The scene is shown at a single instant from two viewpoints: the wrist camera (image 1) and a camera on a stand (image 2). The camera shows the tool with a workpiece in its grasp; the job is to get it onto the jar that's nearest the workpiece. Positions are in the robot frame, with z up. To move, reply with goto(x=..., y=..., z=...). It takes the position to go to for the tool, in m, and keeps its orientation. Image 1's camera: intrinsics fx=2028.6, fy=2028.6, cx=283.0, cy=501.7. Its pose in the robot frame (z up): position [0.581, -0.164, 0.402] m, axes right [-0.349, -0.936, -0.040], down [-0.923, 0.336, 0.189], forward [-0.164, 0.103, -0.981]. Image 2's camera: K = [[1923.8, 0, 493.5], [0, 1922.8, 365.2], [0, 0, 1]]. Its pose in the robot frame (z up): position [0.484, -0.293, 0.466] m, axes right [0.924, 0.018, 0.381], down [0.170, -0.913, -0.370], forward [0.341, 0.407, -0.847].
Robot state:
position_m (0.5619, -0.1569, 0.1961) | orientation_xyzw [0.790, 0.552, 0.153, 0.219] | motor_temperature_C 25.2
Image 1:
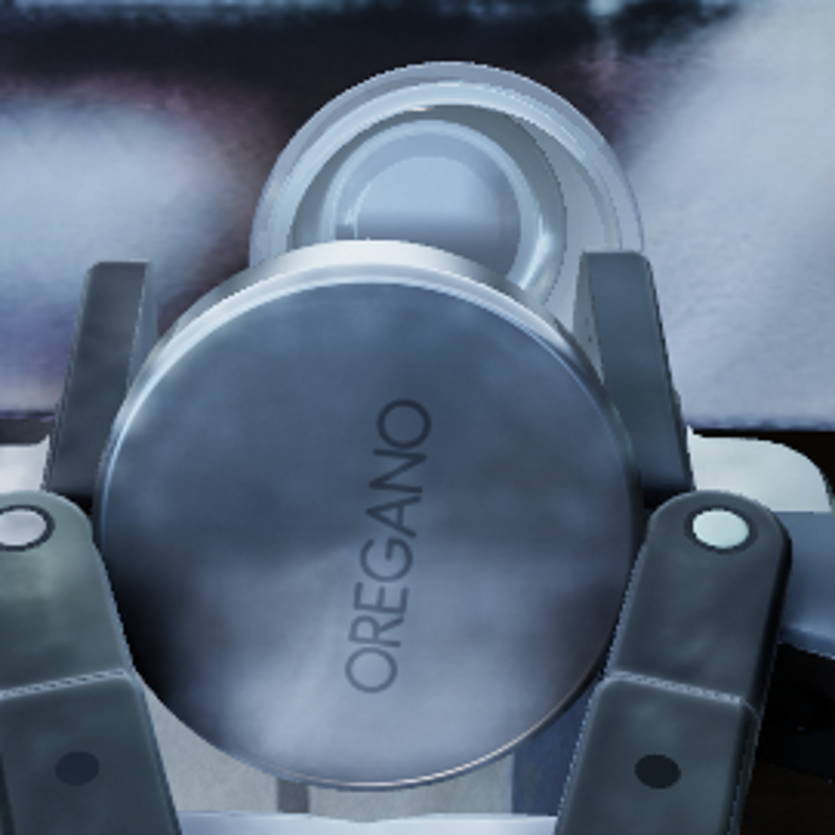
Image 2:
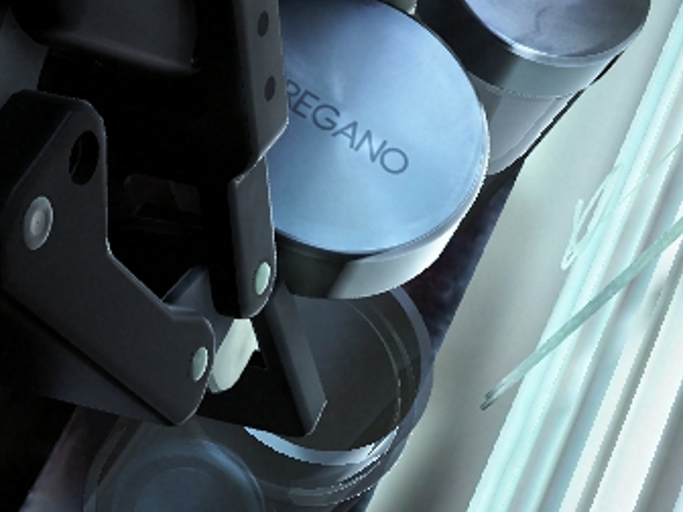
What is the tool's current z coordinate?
0.1961 m
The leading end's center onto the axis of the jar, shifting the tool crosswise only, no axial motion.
goto(x=0.5742, y=-0.1705, z=0.1961)
